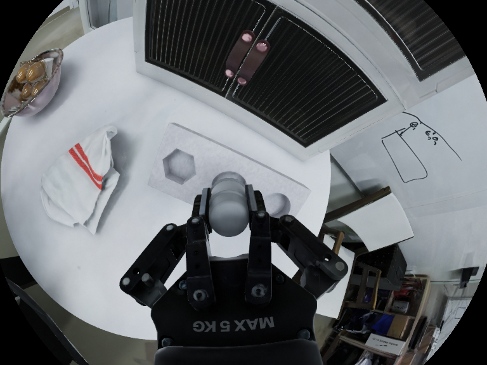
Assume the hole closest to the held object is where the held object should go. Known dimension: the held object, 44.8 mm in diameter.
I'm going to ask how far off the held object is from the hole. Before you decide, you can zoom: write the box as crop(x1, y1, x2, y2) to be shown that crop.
crop(160, 140, 300, 280)
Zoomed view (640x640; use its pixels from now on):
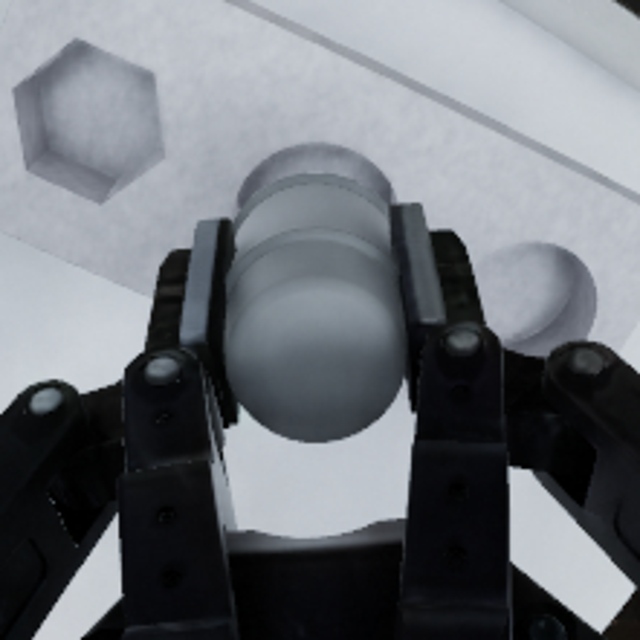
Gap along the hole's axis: 41 mm
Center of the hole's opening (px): [316, 224]
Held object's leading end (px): [315, 263]
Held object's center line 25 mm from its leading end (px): [316, 289]
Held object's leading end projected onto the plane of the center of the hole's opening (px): [312, 206]
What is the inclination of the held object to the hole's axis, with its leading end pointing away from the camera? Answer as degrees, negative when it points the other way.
+11
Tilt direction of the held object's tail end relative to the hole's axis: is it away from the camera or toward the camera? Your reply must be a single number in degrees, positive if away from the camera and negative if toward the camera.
-11
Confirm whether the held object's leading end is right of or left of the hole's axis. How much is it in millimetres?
1 mm left
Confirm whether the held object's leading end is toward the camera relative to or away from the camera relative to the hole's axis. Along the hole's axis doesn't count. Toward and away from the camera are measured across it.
Toward
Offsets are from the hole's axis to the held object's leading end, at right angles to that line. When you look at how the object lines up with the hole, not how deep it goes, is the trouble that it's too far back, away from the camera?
No
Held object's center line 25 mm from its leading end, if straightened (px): [318, 311]
